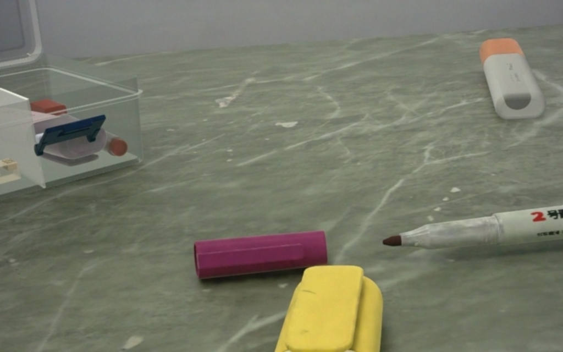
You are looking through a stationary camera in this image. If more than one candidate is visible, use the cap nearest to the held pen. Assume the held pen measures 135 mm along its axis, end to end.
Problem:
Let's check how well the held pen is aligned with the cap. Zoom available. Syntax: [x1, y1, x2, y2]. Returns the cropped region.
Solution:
[270, 122, 500, 352]
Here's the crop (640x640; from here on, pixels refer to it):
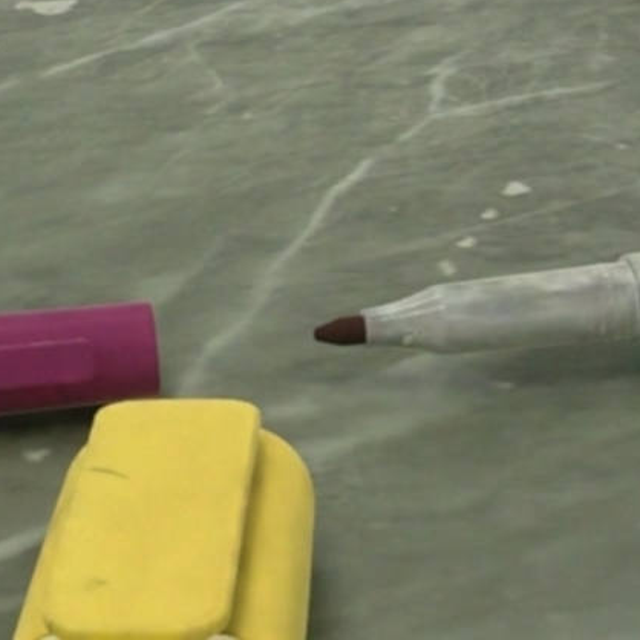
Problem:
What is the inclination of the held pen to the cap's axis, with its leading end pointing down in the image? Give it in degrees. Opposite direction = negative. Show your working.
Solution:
Leading end at [313, 335]
30 mm back along its center line: [583, 304]
If it were straight, that would be at [583, 308]
The difference has a component of 3.6 px up in the image
At about 9.11 px/mm, that's 3.6 / 9.11 = 0.4 mm
Its tail end leans asin(0.4 / 30) = 1° that way, so its leading end points down in the image
=> 1
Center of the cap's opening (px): [154, 349]
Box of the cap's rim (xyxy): [149, 307, 159, 390]
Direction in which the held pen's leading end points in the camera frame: [-0.99, 0.11, -0.01]
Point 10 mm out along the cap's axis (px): [243, 340]
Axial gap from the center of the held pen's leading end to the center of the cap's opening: 17.2 mm
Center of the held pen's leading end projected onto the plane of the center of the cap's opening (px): [157, 350]
